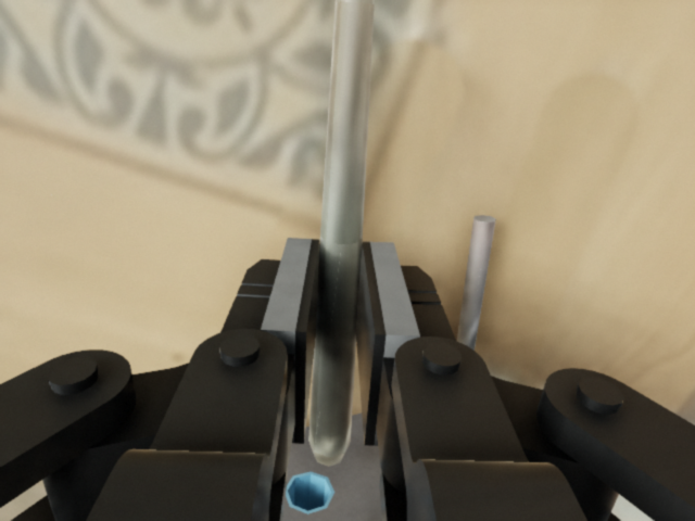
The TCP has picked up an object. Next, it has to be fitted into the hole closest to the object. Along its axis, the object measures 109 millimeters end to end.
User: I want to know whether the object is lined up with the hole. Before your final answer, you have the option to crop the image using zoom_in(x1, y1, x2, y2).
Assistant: zoom_in(240, 311, 450, 521)
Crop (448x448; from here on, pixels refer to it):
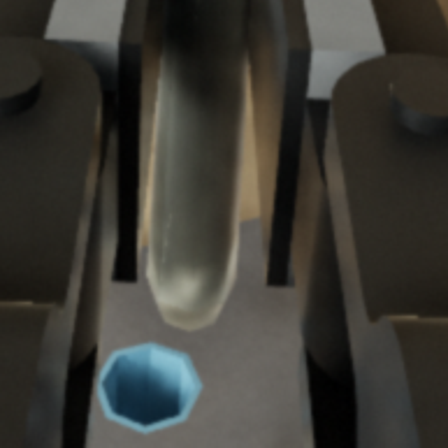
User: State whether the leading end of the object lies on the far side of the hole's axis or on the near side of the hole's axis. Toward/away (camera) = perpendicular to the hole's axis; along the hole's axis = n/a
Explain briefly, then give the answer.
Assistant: Leading end at (190, 304), hole at (148, 384)
Gap along the axis ≈ 8.6 mm
Pushed straight in, it lands at (186, 356)
Its miss has a component of 30.1 px to the far side
Scale that way ≈ 6.89 px/mm
Offset = 30.1 / 6.89 = 4.4 mm
=> far side
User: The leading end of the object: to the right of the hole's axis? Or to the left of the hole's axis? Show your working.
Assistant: Leading end at (190, 304), hole at (148, 384)
Gap along the axis ≈ 8.6 mm
Pushed straight in, it lands at (186, 356)
Its miss has a component of 36.4 px right
Scale that way ≈ 8.21 px/mm
Offset = 36.4 / 8.21 = 4.4 mm
=> right
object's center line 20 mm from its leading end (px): (197, 172)
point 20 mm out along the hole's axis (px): (154, 257)
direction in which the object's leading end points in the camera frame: [-0.06, 0.91, 0.41]
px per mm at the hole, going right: 8.3
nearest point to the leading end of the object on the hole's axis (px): (150, 332)
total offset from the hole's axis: 6.2 mm
